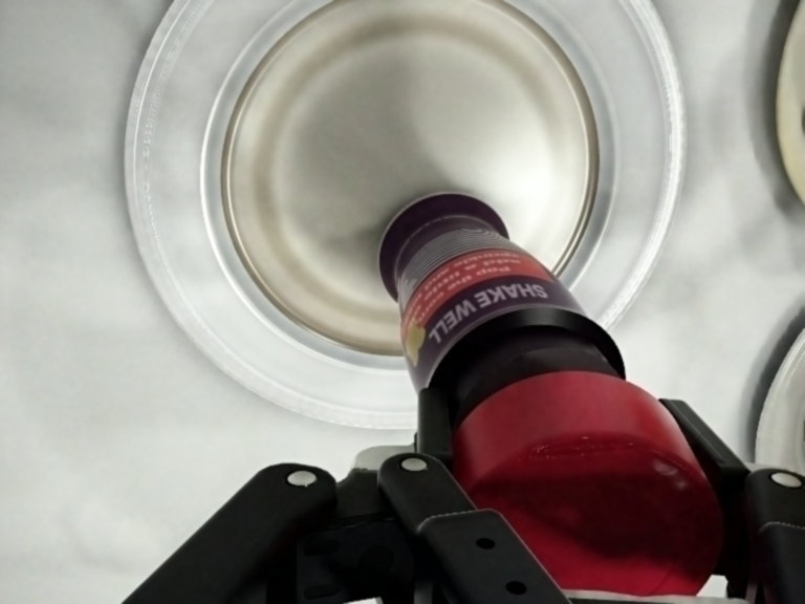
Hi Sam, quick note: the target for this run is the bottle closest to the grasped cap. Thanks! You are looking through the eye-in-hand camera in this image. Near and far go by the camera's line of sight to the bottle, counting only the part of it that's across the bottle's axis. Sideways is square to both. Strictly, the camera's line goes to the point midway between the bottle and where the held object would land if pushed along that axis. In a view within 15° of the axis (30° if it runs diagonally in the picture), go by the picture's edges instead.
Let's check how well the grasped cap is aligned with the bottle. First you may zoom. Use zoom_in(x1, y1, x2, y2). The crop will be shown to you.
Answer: zoom_in(310, 204, 710, 604)
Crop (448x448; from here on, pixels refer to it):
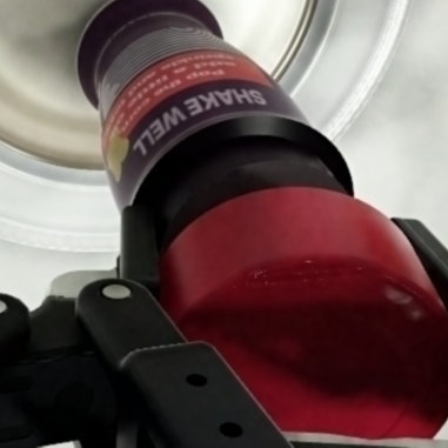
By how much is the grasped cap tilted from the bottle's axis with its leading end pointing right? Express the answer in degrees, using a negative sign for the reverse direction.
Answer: 9
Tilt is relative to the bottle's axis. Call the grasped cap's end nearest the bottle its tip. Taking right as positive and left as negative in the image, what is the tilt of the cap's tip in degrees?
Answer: 9°
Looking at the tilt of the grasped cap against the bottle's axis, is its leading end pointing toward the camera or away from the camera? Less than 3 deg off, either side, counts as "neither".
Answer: Away
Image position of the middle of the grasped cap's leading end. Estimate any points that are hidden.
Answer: (284,301)
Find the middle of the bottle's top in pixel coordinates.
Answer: (260,252)
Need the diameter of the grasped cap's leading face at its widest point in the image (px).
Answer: 272 px
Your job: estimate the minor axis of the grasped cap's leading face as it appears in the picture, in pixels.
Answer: 215 px
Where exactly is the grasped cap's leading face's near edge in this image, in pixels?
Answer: (228,198)
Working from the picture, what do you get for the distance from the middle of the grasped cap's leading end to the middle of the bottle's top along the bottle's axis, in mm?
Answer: 15.1 mm
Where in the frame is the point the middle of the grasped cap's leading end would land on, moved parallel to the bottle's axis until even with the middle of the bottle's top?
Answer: (257,253)
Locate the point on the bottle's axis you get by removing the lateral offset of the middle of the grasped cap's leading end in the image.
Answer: (287,300)
